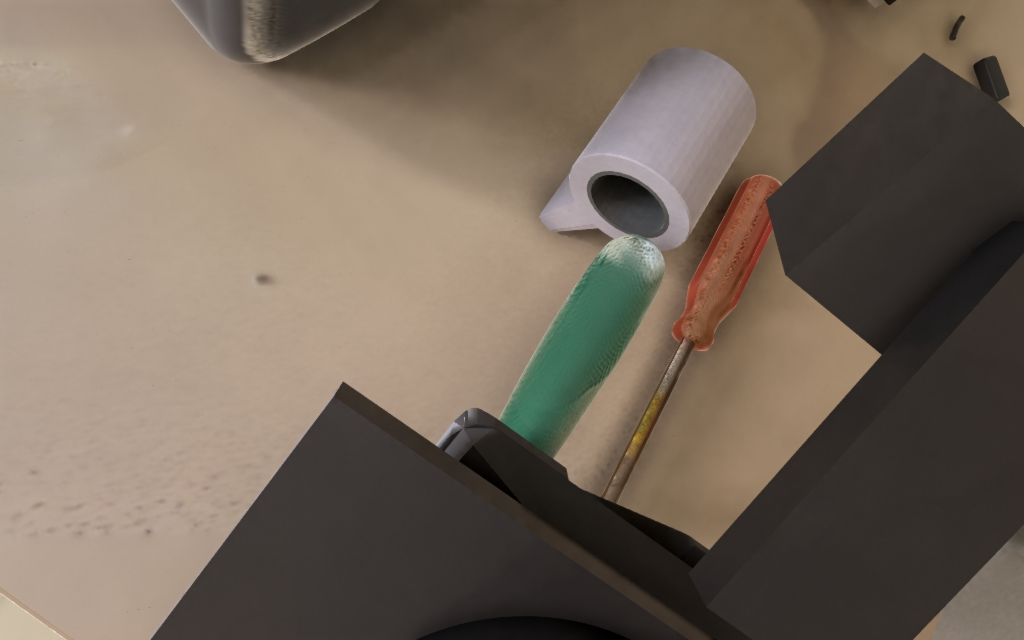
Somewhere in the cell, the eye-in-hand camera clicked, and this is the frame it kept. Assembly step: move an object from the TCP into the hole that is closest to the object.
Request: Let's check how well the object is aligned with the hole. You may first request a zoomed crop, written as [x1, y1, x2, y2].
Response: [420, 40, 830, 450]
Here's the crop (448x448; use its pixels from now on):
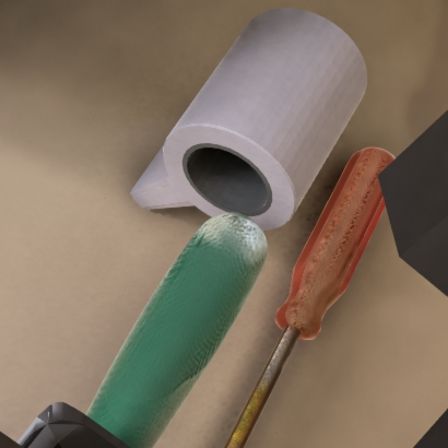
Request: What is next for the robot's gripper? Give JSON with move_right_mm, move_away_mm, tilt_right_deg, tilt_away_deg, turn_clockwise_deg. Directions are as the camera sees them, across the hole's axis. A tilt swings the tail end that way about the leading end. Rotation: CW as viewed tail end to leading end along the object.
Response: {"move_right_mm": -10.8, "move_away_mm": -0.1, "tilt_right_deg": 0, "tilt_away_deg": -4, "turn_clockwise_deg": 0}
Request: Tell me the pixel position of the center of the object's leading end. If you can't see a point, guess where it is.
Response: (247, 222)
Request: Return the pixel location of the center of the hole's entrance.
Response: (226, 181)
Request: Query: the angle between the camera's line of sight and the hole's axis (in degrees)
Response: 56°
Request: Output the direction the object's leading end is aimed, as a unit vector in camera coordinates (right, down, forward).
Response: [0.53, -0.80, 0.30]
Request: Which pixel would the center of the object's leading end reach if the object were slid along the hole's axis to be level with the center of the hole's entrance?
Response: (259, 201)
